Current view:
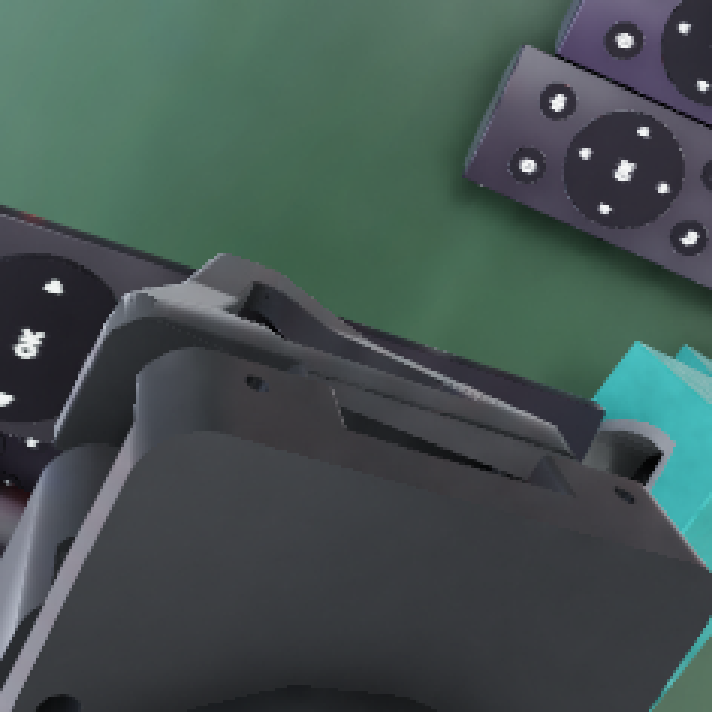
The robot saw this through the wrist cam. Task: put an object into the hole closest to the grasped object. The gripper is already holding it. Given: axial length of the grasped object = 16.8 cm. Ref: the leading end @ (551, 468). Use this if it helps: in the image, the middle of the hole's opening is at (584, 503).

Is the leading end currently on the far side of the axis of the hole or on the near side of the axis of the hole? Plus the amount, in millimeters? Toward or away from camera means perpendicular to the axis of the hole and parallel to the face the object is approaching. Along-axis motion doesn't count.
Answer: Far side, 4.4 mm

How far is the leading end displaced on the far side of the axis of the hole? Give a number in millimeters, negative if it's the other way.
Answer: 4.4

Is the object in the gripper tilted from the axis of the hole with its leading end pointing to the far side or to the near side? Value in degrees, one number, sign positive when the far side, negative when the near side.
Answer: -15.6

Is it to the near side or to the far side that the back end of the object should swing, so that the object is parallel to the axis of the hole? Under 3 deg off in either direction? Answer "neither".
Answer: Near side
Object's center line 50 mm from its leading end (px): (375, 417)
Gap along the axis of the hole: 9.3 mm
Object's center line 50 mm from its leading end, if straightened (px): (411, 425)
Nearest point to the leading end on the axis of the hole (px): (561, 497)
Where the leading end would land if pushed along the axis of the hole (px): (573, 475)
